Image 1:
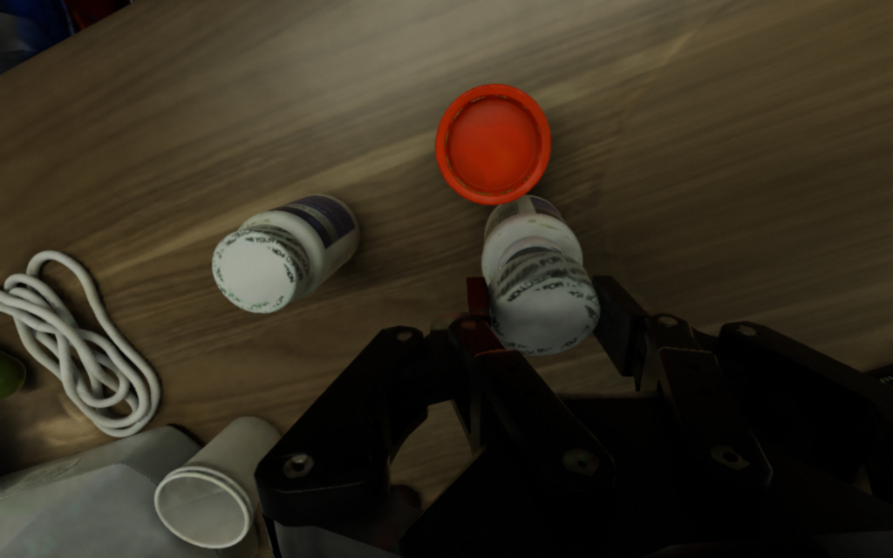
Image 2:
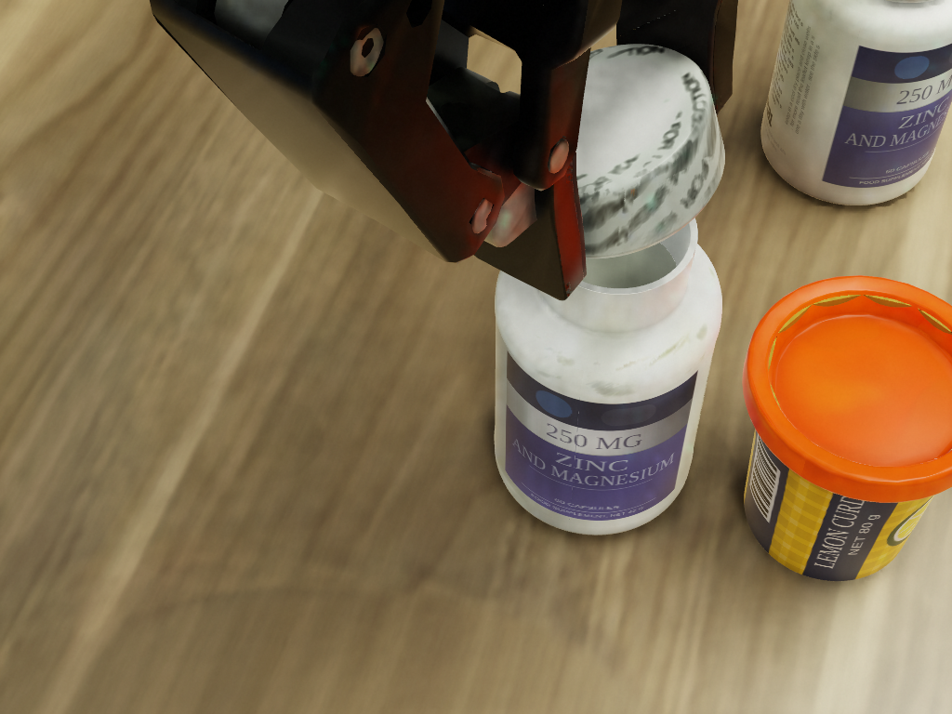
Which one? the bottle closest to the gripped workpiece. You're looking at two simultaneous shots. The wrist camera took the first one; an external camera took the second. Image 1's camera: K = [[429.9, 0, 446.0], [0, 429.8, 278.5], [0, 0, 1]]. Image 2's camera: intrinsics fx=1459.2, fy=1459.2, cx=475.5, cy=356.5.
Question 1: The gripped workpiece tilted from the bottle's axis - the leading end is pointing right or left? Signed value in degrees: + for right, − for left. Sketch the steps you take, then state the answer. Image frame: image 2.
Leading end at (622,185)
10 mm back along its center line: (607,145)
If it were straight, that would be at (626,148)
The difference has a component of 19.3 px left
At about 5.64 px/mm, that's 19.3 / 5.64 = 3.4 mm
Its back end leans asin(3.4 / 10) = 20° that way, so its leading end points right
Answer: 20
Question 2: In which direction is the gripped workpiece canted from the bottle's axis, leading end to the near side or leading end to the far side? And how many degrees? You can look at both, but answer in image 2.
Near side, 5°
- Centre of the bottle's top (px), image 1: (535,280)
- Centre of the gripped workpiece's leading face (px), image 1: (537,290)
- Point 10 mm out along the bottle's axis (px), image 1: (537,288)
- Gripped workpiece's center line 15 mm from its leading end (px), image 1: (544,317)
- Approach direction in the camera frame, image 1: [0.11, -0.33, 0.94]
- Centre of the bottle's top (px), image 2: (615,228)
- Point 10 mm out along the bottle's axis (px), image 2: (619,193)
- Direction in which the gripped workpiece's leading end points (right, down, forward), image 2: [0.34, 0.63, 0.70]
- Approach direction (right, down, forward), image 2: [0.01, 0.57, 0.82]
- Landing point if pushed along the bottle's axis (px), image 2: (617,228)
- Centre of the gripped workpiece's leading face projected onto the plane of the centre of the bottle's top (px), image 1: (534,279)
